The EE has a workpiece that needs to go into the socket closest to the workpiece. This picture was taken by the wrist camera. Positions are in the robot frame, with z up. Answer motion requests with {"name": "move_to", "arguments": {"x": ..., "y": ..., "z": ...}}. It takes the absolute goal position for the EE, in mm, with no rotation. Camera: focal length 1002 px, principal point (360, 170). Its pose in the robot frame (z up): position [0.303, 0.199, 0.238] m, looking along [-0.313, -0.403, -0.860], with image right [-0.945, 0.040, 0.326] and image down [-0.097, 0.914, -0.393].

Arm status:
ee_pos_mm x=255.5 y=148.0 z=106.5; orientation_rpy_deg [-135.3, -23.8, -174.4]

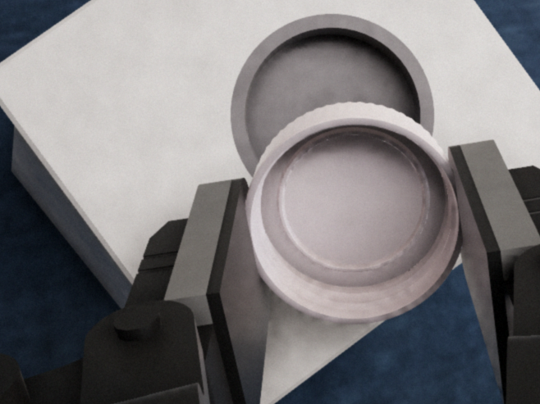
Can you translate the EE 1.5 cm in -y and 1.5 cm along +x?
{"name": "move_to", "arguments": {"x": 270.5, "y": 133.0, "z": 106.5}}
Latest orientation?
[-135.3, -23.8, -174.4]
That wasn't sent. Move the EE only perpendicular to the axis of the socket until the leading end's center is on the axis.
{"name": "move_to", "arguments": {"x": 258.2, "y": 133.0, "z": 111.9}}
